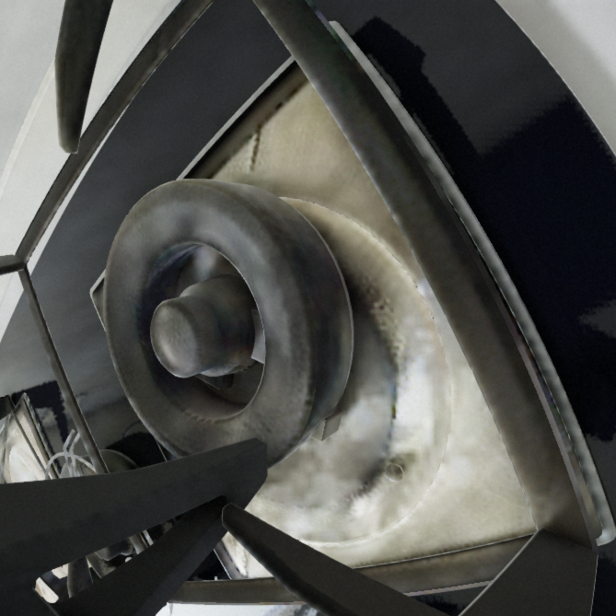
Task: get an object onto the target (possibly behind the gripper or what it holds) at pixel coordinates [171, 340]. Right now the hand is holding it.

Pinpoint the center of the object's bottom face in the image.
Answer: [181, 349]
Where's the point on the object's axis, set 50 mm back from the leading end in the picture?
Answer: [66, 384]
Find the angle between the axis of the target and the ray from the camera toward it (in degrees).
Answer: 52 degrees
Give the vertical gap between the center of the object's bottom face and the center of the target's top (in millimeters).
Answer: 4 mm
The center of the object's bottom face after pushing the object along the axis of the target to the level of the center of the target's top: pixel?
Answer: [188, 347]
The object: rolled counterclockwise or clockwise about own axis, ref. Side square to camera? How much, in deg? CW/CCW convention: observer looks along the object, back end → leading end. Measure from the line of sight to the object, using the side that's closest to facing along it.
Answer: Counterclockwise, 13 degrees
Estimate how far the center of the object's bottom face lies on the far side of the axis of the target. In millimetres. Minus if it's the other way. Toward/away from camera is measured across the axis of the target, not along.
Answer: -9
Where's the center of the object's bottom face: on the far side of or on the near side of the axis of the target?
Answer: Near side
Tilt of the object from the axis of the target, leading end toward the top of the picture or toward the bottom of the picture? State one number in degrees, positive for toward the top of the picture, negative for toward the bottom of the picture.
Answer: 0
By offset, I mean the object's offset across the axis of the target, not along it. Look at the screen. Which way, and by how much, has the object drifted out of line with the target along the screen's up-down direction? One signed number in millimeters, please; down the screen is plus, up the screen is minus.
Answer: +4 mm
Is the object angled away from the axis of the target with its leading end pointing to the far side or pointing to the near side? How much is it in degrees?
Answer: Far side, 1 degree
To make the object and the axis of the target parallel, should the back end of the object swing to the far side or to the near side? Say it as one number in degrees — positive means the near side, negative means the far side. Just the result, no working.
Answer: -1
